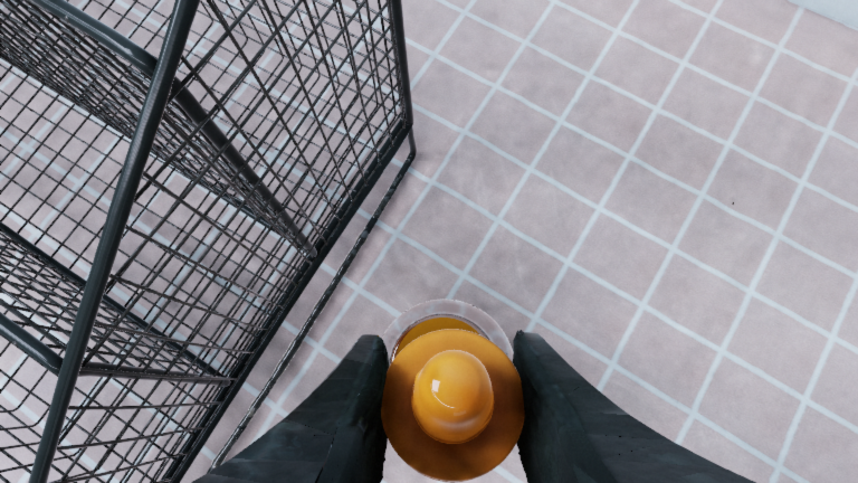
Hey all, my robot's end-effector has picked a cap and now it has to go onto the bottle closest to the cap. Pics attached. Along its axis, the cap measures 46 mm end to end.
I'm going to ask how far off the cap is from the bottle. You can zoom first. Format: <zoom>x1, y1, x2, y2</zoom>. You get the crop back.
<zoom>330, 200, 610, 480</zoom>
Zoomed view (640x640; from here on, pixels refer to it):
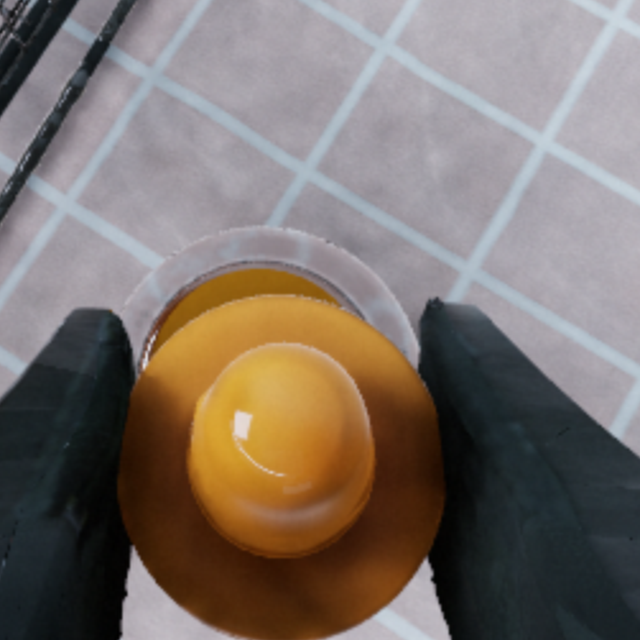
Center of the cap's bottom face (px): (277, 477)
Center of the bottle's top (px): (258, 381)
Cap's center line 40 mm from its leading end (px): (282, 430)
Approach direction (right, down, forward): [0.04, 0.27, 0.96]
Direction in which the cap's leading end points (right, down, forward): [0.03, 0.39, 0.92]
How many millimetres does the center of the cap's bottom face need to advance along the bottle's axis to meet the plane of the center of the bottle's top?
Hard to tell from nearly end-on: roughly 0 to 13 mm. A side view would help.
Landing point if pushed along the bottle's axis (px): (277, 473)
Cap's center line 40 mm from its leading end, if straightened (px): (281, 509)
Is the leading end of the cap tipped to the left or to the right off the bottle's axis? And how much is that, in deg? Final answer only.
0°
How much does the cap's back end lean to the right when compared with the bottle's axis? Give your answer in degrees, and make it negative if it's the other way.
0
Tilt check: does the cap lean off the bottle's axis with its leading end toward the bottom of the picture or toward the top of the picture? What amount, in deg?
Down, 8°
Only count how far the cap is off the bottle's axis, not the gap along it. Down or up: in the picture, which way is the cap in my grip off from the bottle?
down
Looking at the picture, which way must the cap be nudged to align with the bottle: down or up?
Up
